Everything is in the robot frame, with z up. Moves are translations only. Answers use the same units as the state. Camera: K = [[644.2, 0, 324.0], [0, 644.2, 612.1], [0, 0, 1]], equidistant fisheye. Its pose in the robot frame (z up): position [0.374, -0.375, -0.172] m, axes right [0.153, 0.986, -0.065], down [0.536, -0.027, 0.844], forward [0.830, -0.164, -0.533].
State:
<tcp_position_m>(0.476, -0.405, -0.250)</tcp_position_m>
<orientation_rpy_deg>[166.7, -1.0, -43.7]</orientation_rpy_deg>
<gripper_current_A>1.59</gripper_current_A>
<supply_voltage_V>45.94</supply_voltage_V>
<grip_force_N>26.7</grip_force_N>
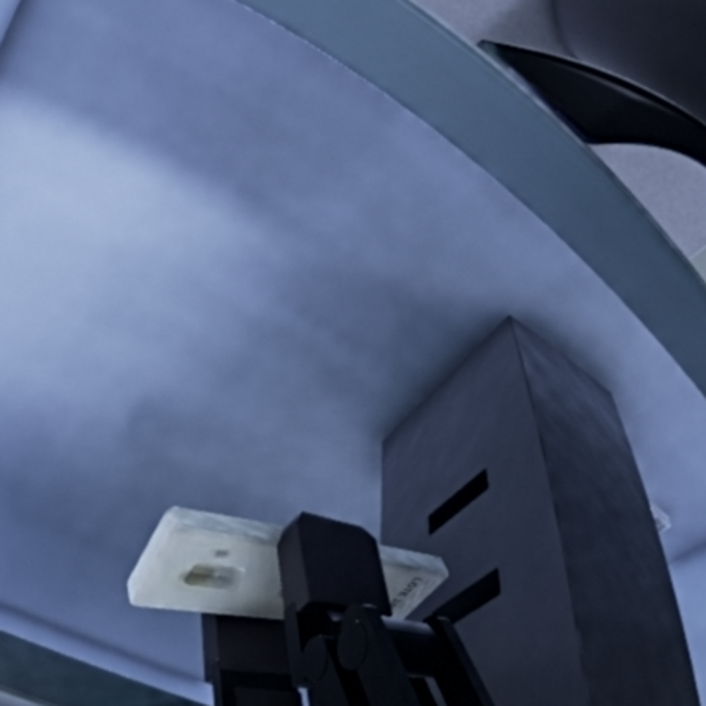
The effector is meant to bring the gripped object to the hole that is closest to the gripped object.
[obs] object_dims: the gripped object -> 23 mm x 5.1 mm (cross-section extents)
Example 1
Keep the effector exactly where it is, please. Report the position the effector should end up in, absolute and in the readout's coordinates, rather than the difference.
(0.476, -0.405, -0.250)

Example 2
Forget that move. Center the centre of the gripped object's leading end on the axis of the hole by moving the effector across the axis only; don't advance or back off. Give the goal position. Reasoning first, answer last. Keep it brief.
Now at (0.476, -0.405, -0.250)
Move by (-0.001, 0.001, -0.003)
x: 0.476 - 0.001 = 0.475
y: -0.405 + 0.001 = -0.404
z: -0.250 - 0.003 = -0.253
Answer: (0.475, -0.404, -0.253)
